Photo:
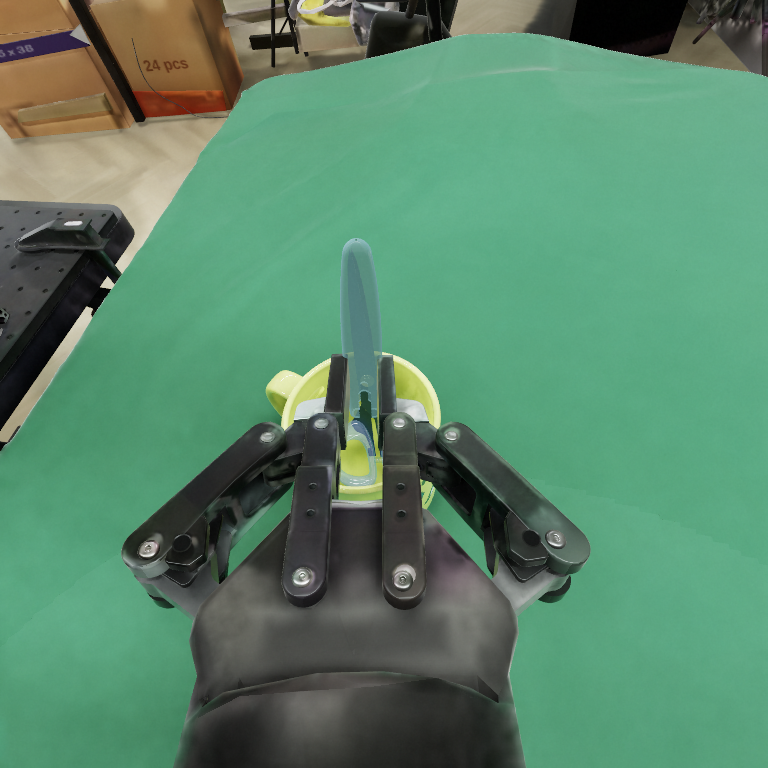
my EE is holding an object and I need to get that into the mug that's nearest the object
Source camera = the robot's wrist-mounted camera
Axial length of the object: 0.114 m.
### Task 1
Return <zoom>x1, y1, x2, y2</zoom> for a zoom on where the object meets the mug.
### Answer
<zoom>230, 250, 540, 560</zoom>
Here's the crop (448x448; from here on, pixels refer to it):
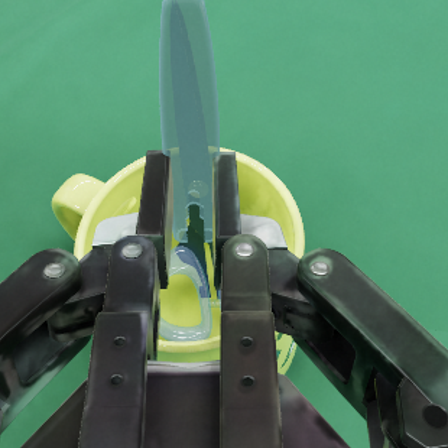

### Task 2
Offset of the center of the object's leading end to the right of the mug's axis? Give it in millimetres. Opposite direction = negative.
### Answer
3.2

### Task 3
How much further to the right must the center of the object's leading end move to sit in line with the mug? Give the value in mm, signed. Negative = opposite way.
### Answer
-3.2

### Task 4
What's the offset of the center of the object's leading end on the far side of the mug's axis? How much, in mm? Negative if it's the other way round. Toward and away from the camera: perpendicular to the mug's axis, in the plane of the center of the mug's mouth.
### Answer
-1.1

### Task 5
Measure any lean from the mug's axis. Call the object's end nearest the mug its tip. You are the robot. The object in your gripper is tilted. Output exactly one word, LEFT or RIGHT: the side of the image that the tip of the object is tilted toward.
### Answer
LEFT

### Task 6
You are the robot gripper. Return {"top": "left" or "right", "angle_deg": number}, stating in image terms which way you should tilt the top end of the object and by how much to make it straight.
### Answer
{"top": "left", "angle_deg": 6}

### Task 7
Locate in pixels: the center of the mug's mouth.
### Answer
(187, 237)

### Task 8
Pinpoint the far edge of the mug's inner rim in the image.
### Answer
(164, 154)

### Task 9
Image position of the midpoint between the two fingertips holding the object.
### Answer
(192, 174)

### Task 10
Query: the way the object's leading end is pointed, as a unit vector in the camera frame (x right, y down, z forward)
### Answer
[-0.01, 0.53, 0.85]

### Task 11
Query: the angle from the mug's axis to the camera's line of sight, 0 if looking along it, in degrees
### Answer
29

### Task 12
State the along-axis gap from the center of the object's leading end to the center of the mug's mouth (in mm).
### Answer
1.7

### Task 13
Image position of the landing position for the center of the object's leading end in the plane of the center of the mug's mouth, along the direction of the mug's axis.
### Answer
(196, 237)
